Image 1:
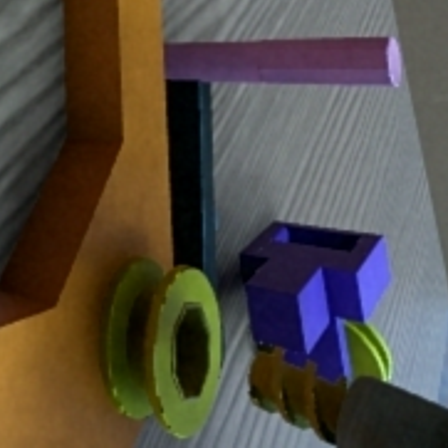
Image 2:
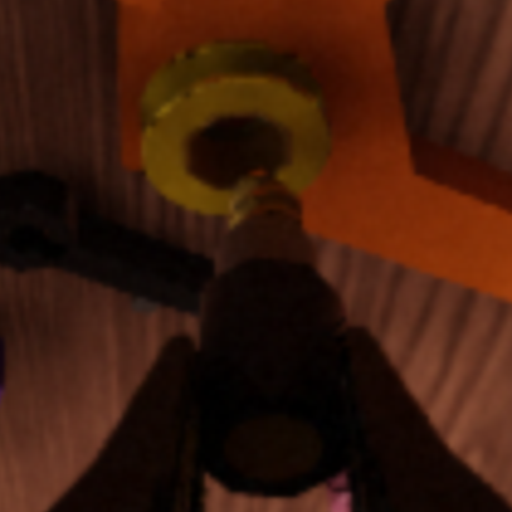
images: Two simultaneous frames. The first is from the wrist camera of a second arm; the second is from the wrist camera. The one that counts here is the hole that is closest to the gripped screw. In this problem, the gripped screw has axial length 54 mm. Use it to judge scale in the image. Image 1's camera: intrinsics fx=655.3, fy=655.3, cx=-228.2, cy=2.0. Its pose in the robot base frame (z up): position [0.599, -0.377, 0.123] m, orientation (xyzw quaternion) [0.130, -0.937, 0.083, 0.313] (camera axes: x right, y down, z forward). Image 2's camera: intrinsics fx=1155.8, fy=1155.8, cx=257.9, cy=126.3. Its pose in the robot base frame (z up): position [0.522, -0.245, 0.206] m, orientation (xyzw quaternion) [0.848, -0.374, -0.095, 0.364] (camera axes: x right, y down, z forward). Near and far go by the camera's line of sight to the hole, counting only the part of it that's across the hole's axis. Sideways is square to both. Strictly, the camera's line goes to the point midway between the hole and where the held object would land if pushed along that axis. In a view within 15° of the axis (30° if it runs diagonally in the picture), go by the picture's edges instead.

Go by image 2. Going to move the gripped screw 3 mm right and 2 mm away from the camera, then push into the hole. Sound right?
Not yet. That move goes the wrong way. Swing the gripped screw's tail end 5 deg right and 9 deg away from the camera, pivoting on its leading end. Shift the gripped screw 3 mm left and 2 mm away from the camera. Then slide it straight in.
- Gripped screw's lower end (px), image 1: (256, 371)
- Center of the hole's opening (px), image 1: (193, 351)
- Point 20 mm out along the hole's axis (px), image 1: (310, 387)
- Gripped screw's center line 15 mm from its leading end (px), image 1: (355, 418)
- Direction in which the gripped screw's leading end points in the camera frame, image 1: [-0.54, -0.08, 0.84]
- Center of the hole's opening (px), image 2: (238, 153)
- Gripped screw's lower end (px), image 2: (264, 193)
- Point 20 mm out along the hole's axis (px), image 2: (250, 238)
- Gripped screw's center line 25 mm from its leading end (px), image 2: (268, 297)
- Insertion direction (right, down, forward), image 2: [-0.11, -0.69, 0.72]
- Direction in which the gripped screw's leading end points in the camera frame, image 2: [-0.02, -0.58, 0.82]
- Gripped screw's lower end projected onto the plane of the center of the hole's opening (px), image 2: (256, 141)
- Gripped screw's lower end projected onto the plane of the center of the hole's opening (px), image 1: (185, 349)
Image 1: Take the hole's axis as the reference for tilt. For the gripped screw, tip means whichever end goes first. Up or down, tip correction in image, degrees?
Down 10°
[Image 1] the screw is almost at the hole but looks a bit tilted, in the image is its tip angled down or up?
its tip is angled up.
